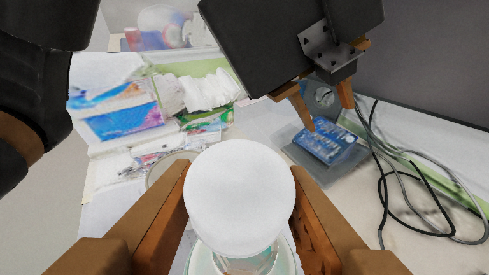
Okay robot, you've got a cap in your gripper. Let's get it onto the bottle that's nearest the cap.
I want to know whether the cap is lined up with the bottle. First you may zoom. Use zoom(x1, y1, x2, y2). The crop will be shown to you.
zoom(140, 105, 310, 275)
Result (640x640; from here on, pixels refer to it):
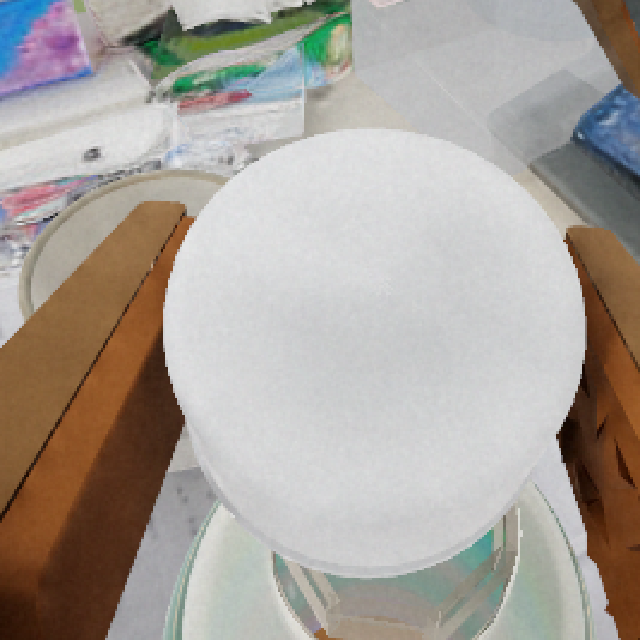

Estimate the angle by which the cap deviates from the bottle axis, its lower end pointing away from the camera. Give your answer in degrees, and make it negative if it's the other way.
+9

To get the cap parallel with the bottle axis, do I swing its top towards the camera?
No

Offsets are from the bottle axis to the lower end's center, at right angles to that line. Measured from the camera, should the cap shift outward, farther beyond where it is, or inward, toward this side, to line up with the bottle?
Inward

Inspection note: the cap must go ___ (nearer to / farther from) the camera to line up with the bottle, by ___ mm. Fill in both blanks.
Nearer to, 2.4 mm

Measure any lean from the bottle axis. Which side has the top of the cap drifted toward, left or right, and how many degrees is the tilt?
Right, 2°

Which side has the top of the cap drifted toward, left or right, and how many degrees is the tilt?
Right, 2°

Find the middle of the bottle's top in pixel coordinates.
(397, 479)

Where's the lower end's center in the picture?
(369, 369)

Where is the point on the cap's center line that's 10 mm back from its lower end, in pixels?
(375, 318)

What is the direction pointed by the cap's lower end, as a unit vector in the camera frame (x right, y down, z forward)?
[-0.07, 0.65, 0.75]

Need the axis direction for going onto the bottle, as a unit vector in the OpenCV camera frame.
[-0.04, 0.77, 0.64]

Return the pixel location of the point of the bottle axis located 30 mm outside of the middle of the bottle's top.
(417, 293)

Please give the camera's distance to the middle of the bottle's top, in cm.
7.5 cm

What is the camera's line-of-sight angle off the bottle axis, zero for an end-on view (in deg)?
23

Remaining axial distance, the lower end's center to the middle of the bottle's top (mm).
15.6 mm

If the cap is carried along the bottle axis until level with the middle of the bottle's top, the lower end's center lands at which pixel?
(366, 452)

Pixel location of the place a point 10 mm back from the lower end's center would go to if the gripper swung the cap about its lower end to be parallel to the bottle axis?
(372, 299)
